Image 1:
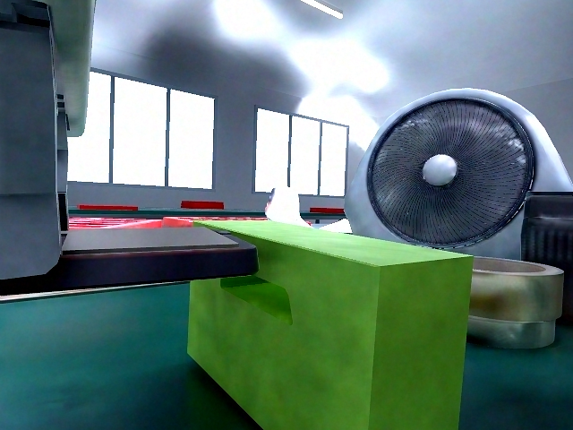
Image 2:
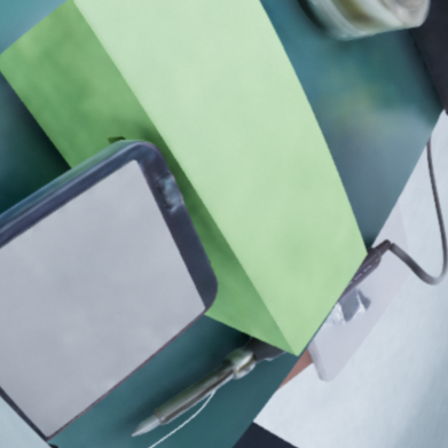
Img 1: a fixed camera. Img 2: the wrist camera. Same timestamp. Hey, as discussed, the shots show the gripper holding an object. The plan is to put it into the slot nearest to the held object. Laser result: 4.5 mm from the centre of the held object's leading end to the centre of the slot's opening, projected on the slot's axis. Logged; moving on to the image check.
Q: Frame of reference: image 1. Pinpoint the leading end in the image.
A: (239, 247)

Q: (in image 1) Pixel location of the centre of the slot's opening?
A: (251, 289)

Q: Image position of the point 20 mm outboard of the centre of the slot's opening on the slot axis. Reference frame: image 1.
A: (203, 295)

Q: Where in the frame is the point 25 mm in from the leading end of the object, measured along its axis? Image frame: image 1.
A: (171, 250)

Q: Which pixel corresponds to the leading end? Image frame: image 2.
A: (186, 222)

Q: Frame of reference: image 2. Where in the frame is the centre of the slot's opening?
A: (168, 212)

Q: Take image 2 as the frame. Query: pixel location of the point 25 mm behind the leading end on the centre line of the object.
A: (105, 283)

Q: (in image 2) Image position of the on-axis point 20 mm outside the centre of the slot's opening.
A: (118, 263)

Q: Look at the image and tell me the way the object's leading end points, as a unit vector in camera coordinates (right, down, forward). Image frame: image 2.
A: [0.74, -0.54, 0.39]

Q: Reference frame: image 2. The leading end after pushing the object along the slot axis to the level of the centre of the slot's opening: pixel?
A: (197, 210)

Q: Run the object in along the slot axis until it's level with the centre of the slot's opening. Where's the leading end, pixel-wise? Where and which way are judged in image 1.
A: (249, 247)

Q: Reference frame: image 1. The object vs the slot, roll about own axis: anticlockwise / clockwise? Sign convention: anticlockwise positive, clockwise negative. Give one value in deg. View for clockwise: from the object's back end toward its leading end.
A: -1.0

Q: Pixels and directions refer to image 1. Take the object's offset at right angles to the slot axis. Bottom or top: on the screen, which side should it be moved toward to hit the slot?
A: bottom

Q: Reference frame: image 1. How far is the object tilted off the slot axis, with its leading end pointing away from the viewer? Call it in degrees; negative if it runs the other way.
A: -9.1
